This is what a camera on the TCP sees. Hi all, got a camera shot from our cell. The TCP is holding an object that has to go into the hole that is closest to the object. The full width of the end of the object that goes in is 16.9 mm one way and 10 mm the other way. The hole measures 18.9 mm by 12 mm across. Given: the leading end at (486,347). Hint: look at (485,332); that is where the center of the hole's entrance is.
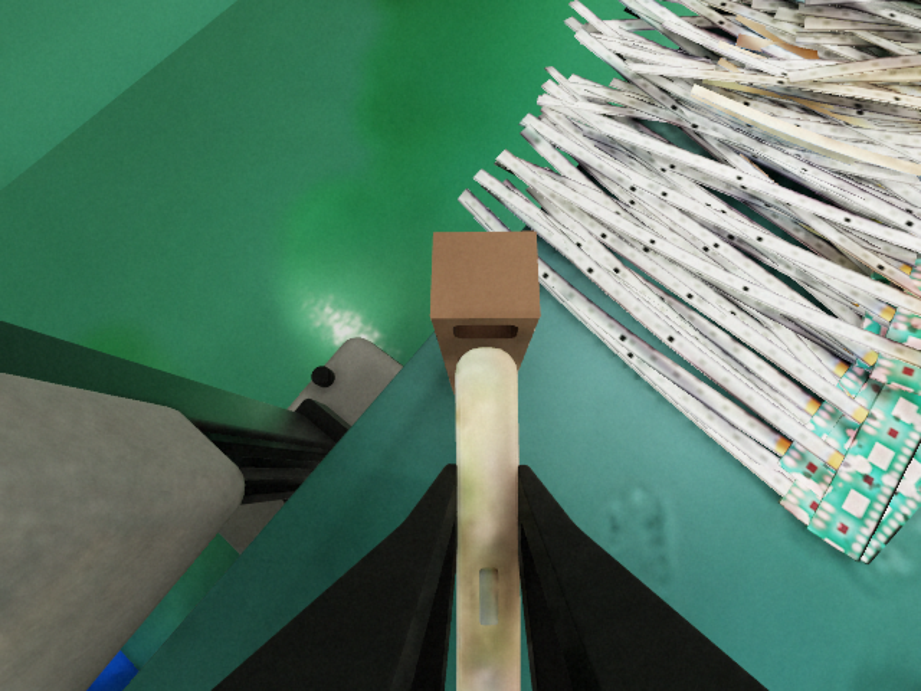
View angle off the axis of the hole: 71°
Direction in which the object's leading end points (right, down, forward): [0.00, -1.00, 0.05]

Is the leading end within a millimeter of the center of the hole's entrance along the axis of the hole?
No
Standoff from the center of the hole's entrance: 0.64 cm
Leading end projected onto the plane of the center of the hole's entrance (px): (485,326)

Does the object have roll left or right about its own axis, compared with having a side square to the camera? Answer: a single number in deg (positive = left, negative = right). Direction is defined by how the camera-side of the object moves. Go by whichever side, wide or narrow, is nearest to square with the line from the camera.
-3

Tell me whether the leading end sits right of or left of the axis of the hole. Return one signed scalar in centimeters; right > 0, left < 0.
0.02

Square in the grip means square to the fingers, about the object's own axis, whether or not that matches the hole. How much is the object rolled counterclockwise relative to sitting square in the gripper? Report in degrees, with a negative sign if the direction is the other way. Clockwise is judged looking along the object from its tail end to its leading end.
-2

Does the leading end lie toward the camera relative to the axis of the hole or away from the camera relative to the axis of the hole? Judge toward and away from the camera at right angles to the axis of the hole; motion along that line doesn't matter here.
Toward

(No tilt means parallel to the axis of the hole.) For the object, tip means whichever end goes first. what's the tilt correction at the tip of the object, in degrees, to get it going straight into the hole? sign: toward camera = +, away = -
-15°
